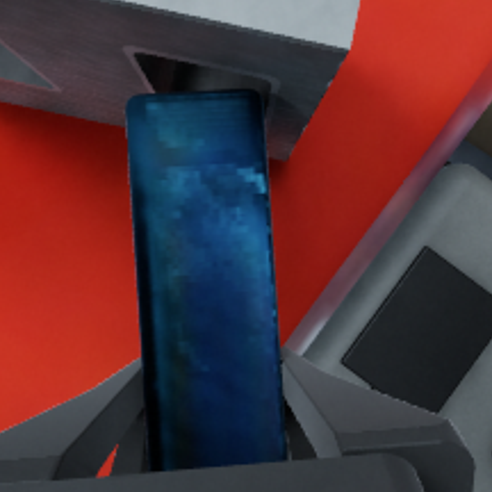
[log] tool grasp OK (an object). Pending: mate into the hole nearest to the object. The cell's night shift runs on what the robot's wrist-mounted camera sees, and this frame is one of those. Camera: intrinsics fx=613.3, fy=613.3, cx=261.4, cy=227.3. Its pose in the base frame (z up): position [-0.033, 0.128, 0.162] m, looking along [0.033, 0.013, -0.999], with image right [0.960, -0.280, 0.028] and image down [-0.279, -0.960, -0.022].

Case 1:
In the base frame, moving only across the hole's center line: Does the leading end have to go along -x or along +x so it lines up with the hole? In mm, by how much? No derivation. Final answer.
1 mm +x

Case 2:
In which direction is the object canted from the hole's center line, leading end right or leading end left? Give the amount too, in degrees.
15 degrees left

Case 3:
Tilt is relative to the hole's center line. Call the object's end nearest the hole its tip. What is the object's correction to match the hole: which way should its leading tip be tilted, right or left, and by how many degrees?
Right, 15 degrees

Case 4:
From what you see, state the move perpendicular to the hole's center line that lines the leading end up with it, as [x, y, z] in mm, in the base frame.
[1.4, -0.7, -2.6]

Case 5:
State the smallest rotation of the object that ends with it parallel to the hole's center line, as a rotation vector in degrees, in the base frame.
[-1, 0, -15]

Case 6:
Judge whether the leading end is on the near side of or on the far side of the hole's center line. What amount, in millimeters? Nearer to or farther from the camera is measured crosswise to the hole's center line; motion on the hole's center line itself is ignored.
Can't tell exactly from this view: somewhere between 7 mm to the near side and 7 mm to the far side. I'd look again from closer, or from another side.

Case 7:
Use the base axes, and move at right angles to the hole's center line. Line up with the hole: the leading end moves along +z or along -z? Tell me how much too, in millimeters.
Unclear from this view: probably between 12 mm -z and 0 mm. A closer look or another angle would help.

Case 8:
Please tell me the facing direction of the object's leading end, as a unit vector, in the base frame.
[0.21, 0.98, 0.02]
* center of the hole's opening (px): [209, 100]
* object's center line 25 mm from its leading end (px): [205, 200]
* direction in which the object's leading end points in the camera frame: [-0.07, -1.00, 0.00]
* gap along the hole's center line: 6 mm
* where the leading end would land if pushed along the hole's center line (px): [203, 96]
